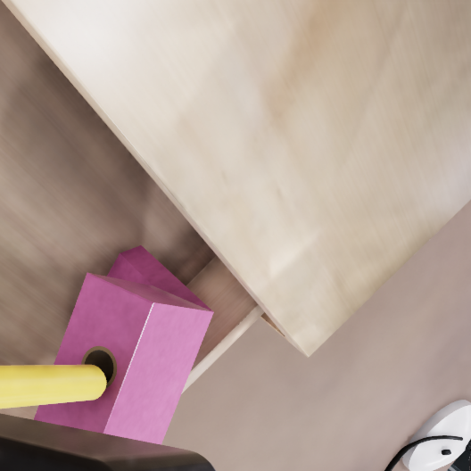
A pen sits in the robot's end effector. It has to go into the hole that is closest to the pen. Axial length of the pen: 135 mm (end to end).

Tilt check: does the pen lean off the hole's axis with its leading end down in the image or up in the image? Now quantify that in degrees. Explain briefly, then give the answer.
Leading end at [95, 382]
50 mm back along its center line: [18, 387]
If it were straight, that would be at [17, 386]
The difference has a component of 1.3 px down in the image
At about 2.82 px/mm, that's 1.3 / 2.82 = 0.5 mm
Its tail end leans asin(0.5 / 50) = 1° that way, so its leading end points up in the image
Final answer: Up, 1°
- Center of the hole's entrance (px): [98, 368]
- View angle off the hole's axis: 34°
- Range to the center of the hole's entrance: 27.0 cm
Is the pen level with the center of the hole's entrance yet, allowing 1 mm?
No
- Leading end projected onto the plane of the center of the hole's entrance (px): [100, 382]
